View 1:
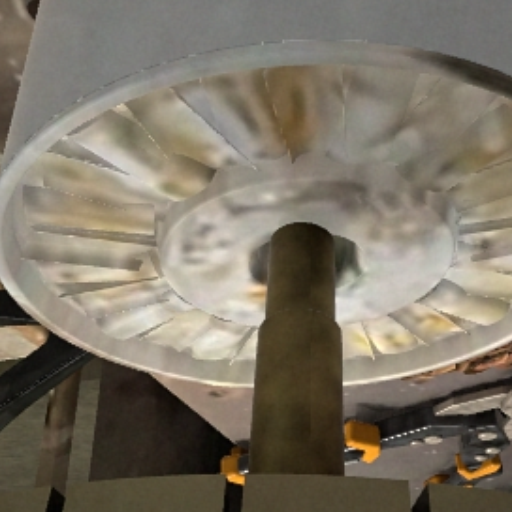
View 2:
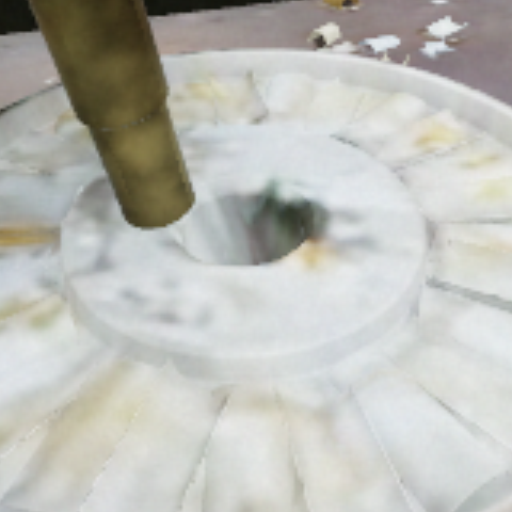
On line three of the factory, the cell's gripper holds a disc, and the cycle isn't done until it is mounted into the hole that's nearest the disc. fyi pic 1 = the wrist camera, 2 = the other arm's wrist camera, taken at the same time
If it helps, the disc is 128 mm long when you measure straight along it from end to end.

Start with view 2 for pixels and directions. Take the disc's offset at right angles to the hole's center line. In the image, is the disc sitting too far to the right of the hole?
No
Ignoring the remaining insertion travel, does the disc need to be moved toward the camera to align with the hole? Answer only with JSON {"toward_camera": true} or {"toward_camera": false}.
{"toward_camera": true}
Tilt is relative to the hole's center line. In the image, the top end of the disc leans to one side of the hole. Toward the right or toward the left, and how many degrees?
Toward the left, 10°
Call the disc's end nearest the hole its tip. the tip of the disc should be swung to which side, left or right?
left
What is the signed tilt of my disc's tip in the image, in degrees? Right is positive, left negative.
10°
